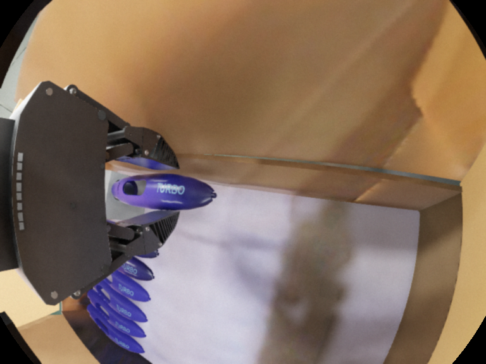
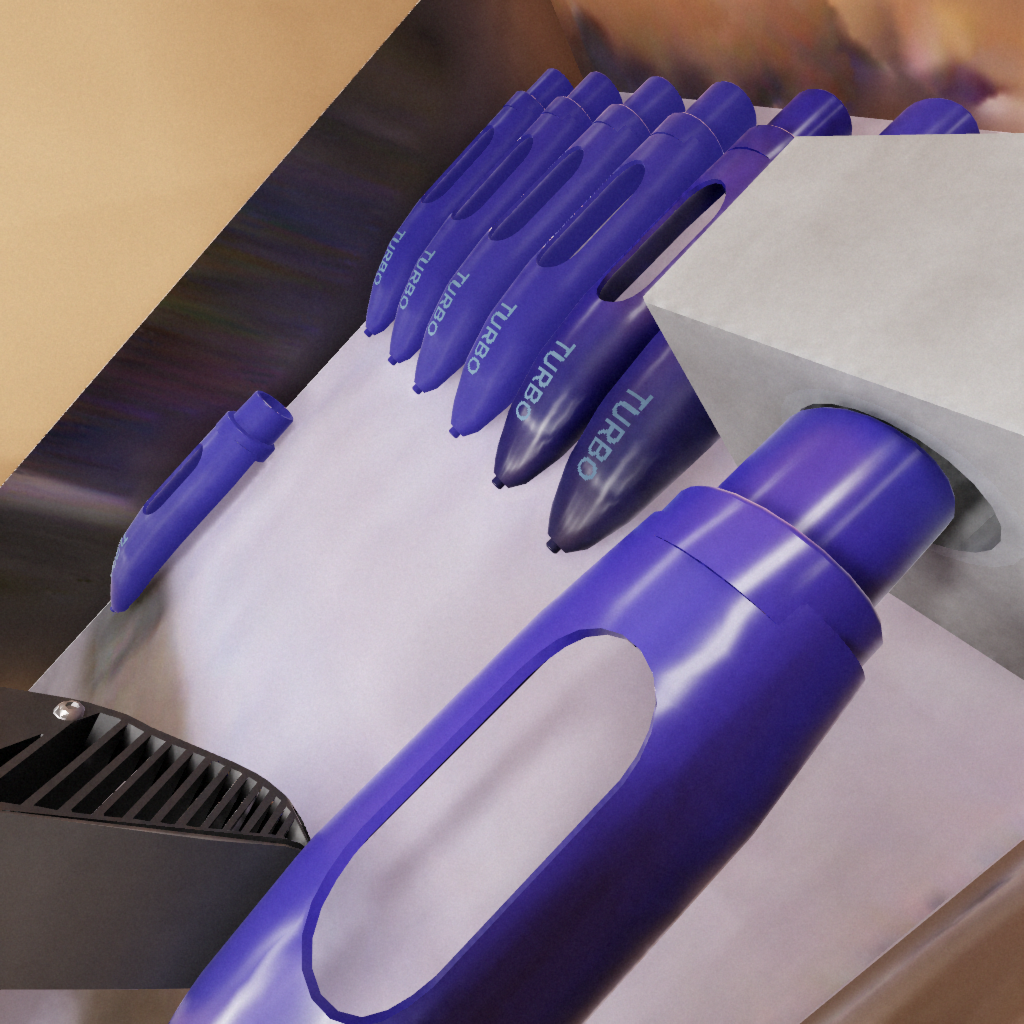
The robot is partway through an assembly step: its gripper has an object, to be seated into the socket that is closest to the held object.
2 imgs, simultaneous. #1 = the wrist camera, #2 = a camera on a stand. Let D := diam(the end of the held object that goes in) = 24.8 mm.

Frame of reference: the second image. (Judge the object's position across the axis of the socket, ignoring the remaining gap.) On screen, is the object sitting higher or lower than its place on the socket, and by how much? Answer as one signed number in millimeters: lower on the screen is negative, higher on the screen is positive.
+2.9 mm
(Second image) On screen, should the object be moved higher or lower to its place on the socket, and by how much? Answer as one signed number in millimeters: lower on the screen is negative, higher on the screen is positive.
-2.9 mm
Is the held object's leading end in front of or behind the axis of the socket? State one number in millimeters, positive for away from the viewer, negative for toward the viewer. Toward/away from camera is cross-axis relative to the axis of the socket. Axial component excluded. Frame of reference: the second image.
-4.8
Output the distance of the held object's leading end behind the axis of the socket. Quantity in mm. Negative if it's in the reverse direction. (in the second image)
-4.8
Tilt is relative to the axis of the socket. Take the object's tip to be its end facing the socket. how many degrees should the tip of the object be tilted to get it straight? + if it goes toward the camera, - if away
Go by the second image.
+7.6°
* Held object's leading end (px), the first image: (118, 190)
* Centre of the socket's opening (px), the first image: (120, 190)
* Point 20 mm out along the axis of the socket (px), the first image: (128, 192)
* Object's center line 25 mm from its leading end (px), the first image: (126, 190)
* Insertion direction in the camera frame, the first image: [-0.93, -0.10, 0.36]
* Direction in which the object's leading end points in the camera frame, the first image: [-0.90, 0.01, 0.43]
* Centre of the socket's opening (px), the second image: (885, 477)
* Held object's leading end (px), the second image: (865, 466)
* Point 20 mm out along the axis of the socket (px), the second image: (785, 573)
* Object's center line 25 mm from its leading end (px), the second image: (745, 594)
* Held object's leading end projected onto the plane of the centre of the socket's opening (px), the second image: (876, 455)
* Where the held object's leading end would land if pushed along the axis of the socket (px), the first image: (117, 189)
